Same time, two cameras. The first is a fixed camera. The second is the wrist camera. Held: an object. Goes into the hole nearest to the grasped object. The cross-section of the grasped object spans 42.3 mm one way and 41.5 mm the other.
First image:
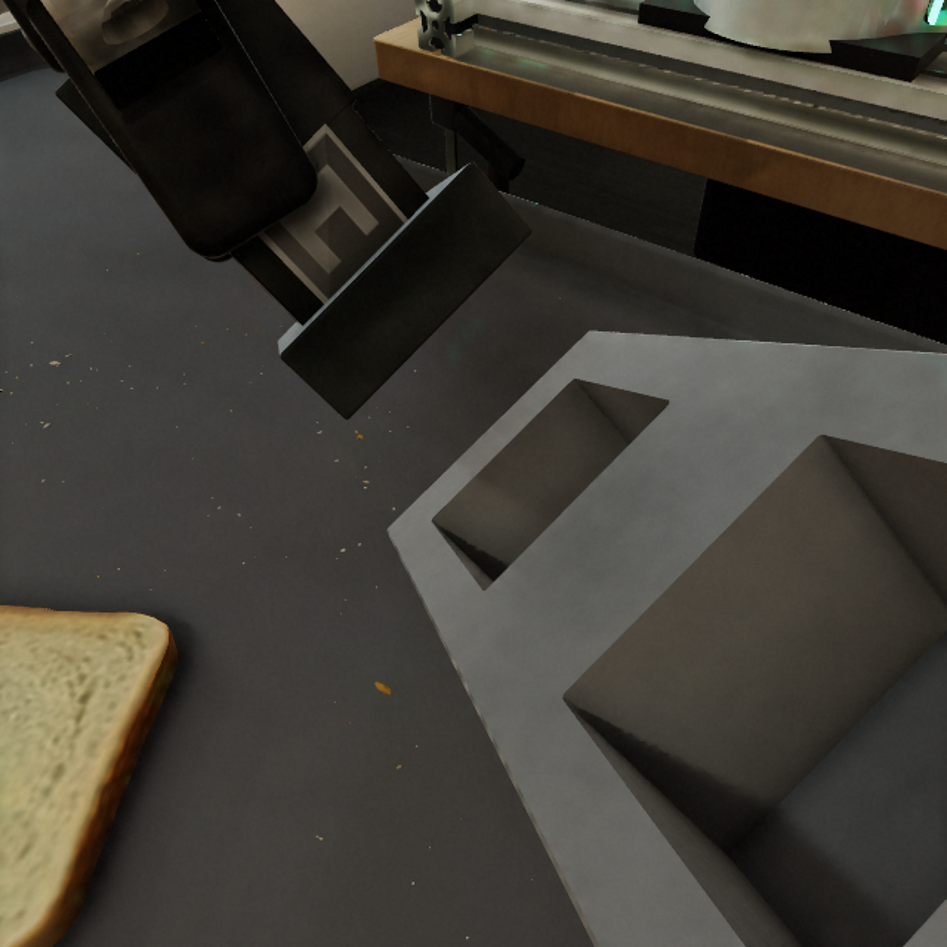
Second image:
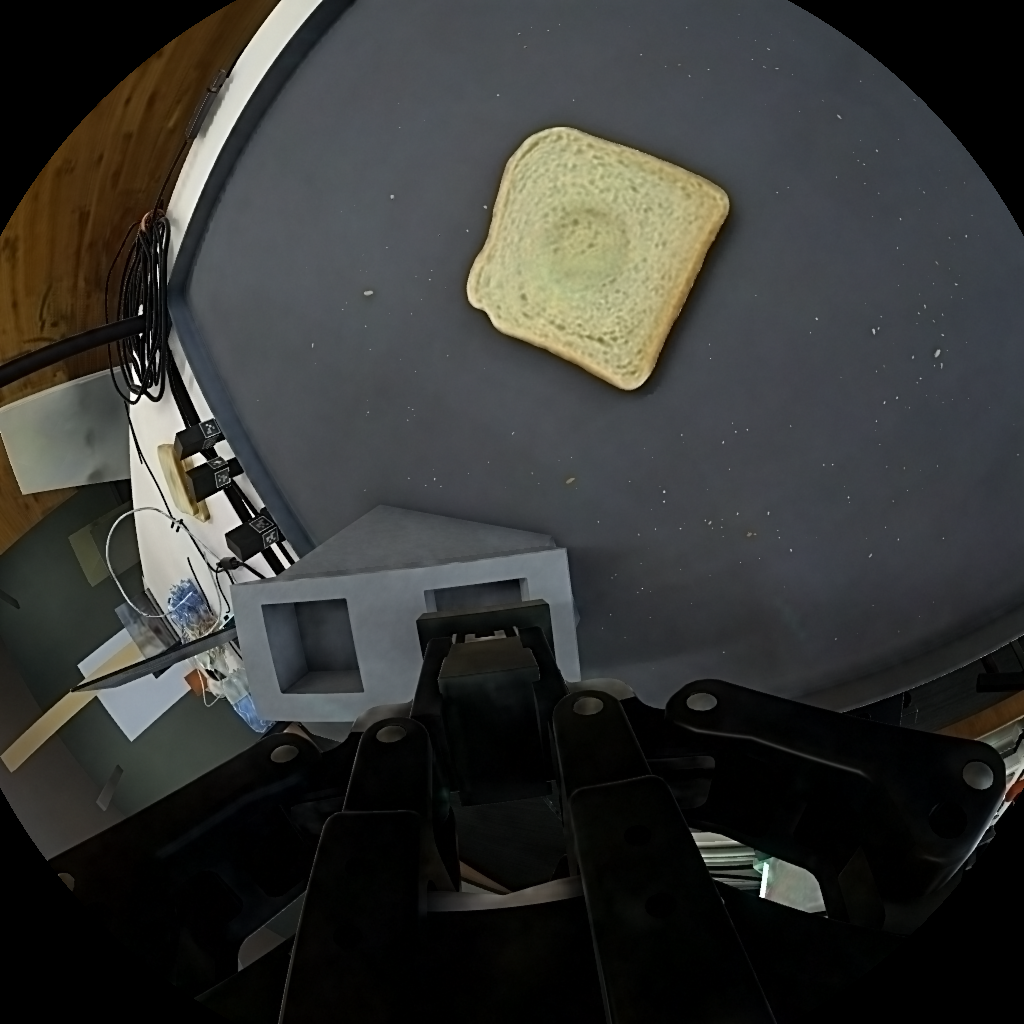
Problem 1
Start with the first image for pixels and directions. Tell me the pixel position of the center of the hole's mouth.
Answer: [535, 468]

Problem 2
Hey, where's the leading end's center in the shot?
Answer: [418, 322]

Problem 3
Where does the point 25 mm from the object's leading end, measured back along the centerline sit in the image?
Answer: [315, 213]

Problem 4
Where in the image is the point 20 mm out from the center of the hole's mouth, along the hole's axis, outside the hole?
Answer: [466, 393]

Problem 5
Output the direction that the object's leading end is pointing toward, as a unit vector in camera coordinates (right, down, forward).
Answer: [0.67, 0.67, 0.33]

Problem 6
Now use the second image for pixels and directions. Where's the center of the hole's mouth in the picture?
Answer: [482, 634]

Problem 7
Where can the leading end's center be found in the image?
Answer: [490, 663]

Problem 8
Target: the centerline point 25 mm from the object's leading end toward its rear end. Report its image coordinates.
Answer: [493, 687]

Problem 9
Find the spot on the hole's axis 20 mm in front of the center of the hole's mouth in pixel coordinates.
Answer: [483, 646]

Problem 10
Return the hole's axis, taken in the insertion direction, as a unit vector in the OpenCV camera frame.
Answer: [-0.09, 0.07, 0.99]

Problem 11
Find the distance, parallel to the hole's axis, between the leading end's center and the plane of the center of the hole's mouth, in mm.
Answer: 35.1 mm

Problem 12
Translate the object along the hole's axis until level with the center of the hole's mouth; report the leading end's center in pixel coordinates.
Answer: [487, 638]

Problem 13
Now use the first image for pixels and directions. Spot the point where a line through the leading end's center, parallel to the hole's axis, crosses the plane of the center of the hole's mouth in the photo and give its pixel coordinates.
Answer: [541, 458]

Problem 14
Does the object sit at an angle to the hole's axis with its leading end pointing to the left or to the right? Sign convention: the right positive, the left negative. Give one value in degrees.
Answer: +1

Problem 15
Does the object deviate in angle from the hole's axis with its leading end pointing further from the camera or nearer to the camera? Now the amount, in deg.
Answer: further, 1 degree

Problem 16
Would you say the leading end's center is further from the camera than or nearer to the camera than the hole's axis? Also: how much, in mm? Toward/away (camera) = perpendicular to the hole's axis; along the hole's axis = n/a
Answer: further, 2.0 mm

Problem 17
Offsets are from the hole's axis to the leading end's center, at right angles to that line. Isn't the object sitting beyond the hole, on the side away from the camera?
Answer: Yes

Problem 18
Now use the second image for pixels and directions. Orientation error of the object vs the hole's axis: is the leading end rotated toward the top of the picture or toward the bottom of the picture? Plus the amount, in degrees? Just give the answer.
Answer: down, 1 degree

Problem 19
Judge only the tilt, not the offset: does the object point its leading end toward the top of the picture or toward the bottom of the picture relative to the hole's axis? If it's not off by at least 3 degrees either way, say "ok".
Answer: ok

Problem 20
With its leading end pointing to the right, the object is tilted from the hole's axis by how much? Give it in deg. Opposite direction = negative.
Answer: +1
